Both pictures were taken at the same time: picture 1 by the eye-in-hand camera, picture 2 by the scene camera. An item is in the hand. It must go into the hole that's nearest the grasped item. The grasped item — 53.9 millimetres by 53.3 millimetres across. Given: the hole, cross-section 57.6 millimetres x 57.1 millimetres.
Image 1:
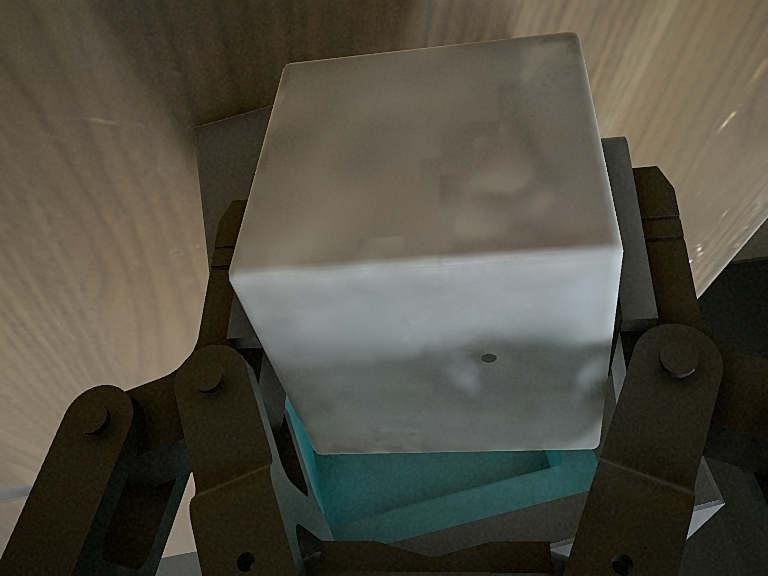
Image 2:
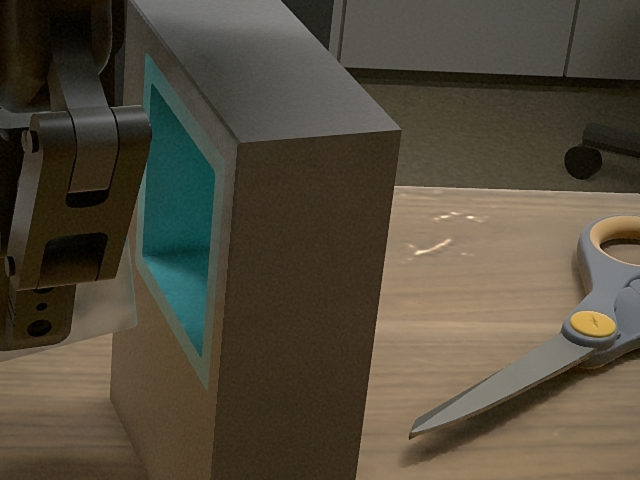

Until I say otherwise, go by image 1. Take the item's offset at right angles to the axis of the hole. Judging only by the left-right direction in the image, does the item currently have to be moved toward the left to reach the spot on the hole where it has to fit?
Yes
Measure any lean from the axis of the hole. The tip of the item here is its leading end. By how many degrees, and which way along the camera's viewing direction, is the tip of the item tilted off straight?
11° toward the camera
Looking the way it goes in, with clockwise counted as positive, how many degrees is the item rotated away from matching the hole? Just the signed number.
+14
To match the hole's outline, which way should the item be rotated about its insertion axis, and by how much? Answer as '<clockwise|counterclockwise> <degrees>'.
counterclockwise 14
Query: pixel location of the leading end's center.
(453, 340)
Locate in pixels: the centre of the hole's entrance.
(403, 378)
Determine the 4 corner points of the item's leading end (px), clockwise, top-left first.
(342, 256), (570, 240), (600, 451), (314, 457)
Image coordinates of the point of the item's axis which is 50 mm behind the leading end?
(424, 157)
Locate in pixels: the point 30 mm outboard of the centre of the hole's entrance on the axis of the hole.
(382, 321)
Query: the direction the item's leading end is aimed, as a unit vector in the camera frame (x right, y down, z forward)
[0.16, 0.64, 0.75]
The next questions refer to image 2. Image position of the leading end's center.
(106, 196)
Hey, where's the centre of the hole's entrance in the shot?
(175, 217)
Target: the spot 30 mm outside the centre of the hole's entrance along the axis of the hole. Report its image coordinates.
(69, 228)
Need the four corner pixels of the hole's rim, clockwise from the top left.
(151, 81), (215, 172), (201, 359), (141, 256)
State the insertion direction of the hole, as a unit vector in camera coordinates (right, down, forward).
[0.93, -0.10, 0.36]
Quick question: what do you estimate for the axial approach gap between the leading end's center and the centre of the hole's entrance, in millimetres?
16 mm
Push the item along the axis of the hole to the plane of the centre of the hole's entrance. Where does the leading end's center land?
(162, 191)
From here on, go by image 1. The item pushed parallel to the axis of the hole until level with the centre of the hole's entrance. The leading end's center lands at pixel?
(458, 370)
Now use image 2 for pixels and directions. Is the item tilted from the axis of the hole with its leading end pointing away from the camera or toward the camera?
Toward
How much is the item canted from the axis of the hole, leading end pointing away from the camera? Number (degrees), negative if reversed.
-7
